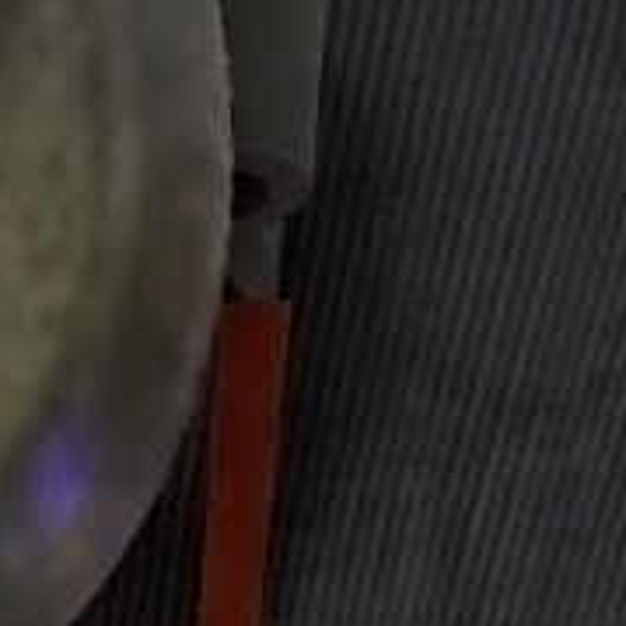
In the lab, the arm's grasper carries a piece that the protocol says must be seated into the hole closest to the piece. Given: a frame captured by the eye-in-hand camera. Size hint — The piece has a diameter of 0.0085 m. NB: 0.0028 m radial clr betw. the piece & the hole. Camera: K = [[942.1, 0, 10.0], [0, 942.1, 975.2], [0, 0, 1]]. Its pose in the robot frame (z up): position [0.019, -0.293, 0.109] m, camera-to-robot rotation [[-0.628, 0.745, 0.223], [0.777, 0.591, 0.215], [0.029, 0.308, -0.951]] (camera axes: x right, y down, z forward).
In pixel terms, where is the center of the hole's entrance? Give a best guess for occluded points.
[214, 199]
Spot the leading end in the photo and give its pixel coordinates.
[256, 307]
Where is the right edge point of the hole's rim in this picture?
[272, 193]
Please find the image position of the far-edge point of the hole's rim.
[214, 223]
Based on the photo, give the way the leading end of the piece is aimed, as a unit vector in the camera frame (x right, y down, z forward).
[0.00, -0.91, -0.41]
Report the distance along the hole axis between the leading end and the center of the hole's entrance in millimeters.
11 mm
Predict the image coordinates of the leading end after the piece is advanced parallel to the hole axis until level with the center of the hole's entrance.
[263, 201]
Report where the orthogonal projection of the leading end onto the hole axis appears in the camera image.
[209, 305]
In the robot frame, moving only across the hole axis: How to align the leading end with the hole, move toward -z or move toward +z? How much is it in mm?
+z, 1 mm
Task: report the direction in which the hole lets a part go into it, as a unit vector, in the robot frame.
[-0.77, -0.63, 0.00]
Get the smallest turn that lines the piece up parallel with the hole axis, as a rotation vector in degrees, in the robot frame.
[4, -5, 0]
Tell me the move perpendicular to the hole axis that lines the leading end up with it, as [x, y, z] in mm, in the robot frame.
[4.0, -4.9, 0.5]
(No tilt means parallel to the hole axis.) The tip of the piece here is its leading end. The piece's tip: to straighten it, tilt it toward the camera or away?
Away, by 5.9°.
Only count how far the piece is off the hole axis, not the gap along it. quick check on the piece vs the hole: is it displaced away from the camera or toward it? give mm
away from the camera, 2 mm
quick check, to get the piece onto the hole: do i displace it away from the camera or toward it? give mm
toward the camera, 2 mm
